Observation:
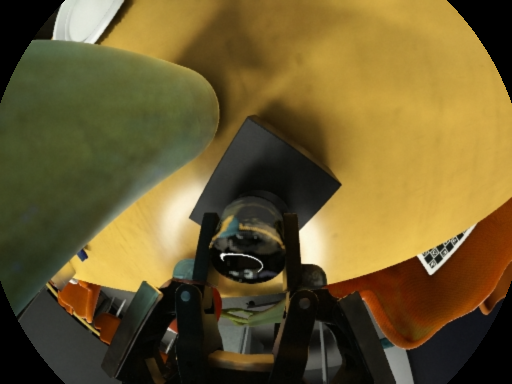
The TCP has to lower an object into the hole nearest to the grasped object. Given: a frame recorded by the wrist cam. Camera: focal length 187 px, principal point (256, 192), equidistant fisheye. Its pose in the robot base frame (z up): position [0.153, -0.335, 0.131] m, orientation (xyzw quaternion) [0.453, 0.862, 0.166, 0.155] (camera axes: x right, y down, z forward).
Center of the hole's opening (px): (259, 217)
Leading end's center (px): (252, 221)
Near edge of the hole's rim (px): (265, 190)
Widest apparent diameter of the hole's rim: 61 px
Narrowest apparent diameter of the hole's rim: 50 px
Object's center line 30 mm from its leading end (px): (248, 257)
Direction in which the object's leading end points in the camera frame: [0.05, -0.44, 0.90]
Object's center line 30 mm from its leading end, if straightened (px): (244, 256)
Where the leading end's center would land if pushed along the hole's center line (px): (253, 217)
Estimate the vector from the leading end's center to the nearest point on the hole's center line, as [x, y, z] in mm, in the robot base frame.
[-2.1, 3.2, 0.0]
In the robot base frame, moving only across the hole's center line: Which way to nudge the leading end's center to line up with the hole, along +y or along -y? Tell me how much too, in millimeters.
+y, 3.2 mm
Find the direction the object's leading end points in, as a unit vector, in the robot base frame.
[0.03, -0.06, -1.00]
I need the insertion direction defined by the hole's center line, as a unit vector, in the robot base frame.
[0.00, 0.00, -1.00]
